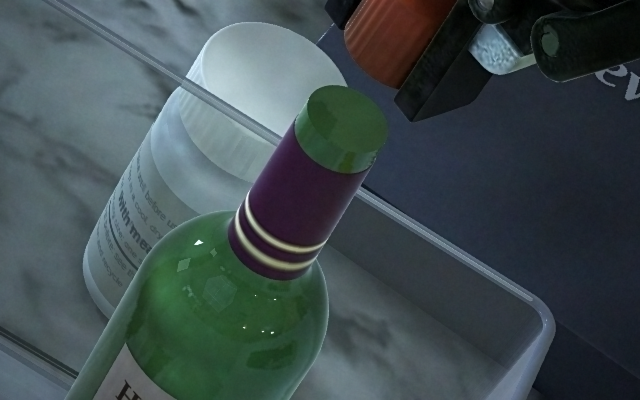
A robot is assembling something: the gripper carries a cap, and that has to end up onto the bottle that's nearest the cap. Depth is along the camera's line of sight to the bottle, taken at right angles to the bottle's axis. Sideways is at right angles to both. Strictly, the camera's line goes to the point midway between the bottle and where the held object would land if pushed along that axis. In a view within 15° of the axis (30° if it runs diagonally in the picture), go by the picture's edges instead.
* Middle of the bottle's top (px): (348, 118)
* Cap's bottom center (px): (390, 52)
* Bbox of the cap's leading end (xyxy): [343, 12, 437, 92]
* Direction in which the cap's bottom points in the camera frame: [-0.43, 0.62, 0.66]
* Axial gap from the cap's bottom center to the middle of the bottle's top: 0.022 m
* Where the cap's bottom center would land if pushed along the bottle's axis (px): (352, 114)
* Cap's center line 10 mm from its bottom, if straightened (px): (408, 22)
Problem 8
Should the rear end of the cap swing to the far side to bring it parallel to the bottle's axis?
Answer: No
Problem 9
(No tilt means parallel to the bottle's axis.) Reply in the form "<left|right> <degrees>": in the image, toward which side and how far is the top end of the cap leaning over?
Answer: right 2
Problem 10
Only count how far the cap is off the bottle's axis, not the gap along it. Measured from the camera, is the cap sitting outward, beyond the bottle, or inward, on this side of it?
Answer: Outward
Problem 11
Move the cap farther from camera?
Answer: No
